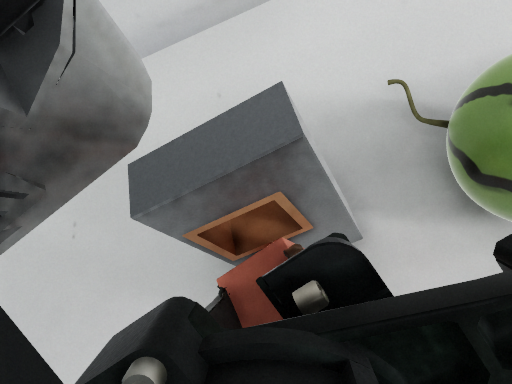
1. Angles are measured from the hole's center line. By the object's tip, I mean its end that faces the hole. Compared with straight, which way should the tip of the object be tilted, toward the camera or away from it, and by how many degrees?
Away from the camera, 3°
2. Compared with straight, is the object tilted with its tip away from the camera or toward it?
It's tilted with its tip toward the camera.
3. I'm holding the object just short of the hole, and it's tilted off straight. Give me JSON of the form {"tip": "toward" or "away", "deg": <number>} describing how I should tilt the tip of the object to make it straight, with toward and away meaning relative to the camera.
{"tip": "away", "deg": 3}
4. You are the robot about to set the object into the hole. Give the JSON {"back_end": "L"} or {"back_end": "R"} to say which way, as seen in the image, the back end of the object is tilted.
{"back_end": "R"}
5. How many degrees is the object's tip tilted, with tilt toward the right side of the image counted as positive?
-12°
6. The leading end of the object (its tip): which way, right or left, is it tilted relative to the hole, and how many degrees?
Left, 12°
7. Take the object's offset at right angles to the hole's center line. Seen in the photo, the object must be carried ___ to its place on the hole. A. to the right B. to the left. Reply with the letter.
B
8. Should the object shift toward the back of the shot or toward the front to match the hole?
Toward the front
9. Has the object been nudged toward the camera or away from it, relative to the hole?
Away from it
